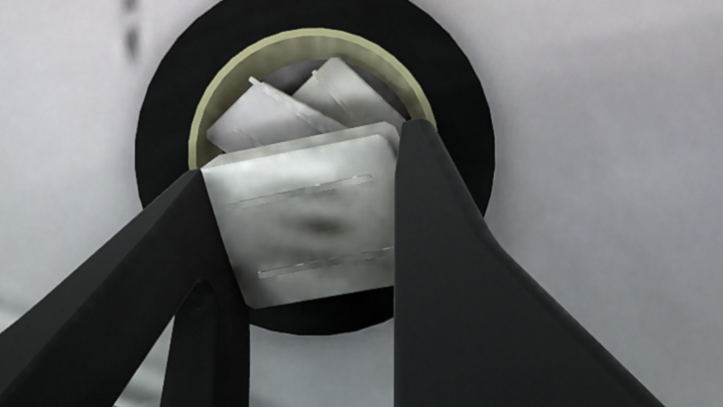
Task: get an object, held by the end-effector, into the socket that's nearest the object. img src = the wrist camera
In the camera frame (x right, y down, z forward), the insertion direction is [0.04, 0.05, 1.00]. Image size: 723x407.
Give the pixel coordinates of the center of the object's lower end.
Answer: (330,202)
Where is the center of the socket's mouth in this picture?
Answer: (312,152)
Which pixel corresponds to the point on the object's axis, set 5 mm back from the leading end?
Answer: (323,214)
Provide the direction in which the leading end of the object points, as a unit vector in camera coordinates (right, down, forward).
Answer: [0.17, -0.24, 0.95]
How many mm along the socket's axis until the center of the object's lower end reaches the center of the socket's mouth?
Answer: Hard to tell from nearly end-on: probably 4 to 15 mm. A look from the side would settle it.
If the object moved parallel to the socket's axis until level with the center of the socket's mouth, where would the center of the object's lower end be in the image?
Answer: (333,200)
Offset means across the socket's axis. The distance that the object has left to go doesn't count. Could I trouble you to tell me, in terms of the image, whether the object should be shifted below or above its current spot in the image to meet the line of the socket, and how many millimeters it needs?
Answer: Above, 7.6 mm
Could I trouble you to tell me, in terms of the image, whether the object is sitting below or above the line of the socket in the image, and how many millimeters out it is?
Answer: Below, 7.6 mm
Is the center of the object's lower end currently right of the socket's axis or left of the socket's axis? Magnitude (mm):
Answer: Right, 3.2 mm
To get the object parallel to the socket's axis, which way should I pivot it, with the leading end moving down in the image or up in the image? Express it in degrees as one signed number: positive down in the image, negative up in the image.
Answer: 17
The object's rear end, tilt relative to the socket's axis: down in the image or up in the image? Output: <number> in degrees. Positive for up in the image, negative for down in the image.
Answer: -17
